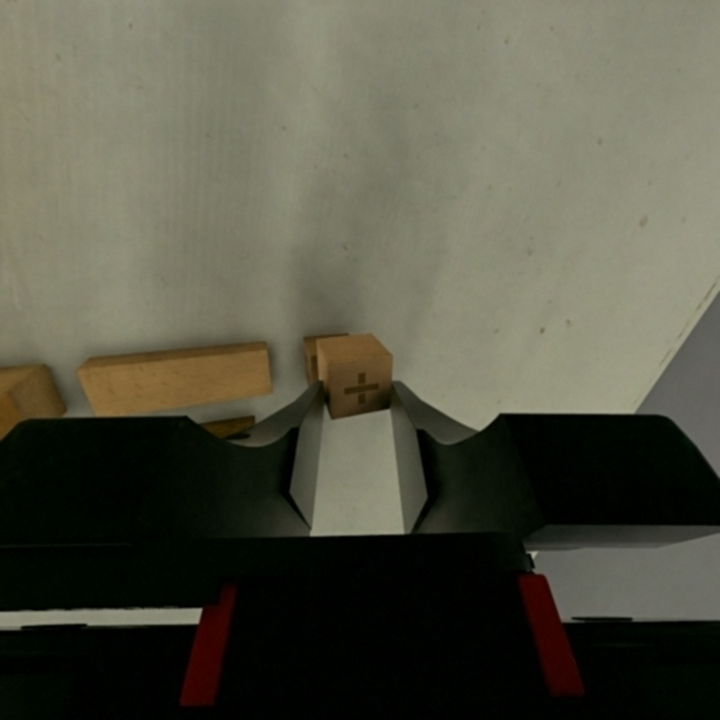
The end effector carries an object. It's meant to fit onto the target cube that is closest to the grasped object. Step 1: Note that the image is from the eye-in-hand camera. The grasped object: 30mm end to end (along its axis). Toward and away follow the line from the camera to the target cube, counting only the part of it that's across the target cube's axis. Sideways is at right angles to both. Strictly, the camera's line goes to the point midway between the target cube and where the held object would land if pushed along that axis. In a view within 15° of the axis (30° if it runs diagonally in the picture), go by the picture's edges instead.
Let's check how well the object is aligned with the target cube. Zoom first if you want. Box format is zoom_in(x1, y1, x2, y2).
zoom_in(230, 240, 410, 420)
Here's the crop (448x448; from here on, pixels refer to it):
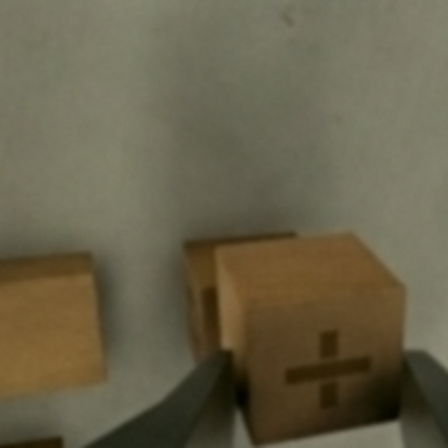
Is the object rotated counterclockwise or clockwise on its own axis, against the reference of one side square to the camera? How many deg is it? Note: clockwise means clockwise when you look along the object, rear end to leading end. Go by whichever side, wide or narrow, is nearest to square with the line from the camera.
Clockwise, 26°
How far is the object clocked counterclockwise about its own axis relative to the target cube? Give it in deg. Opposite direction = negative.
2
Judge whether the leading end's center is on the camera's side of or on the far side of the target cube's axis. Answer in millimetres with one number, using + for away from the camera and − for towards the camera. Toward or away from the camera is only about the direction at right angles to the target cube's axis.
-11.5
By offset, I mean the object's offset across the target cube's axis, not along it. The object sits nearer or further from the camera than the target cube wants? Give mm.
Nearer, 11.5 mm.
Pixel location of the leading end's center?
(287, 301)
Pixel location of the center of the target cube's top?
(267, 339)
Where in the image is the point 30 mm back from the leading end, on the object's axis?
(328, 369)
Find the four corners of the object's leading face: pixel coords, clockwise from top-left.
(214, 245), (353, 229), (351, 350), (223, 370)
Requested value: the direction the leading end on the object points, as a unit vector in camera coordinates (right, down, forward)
[-0.30, -0.42, 0.86]
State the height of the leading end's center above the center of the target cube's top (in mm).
8.7 mm
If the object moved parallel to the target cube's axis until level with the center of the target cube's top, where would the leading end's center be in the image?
(277, 284)
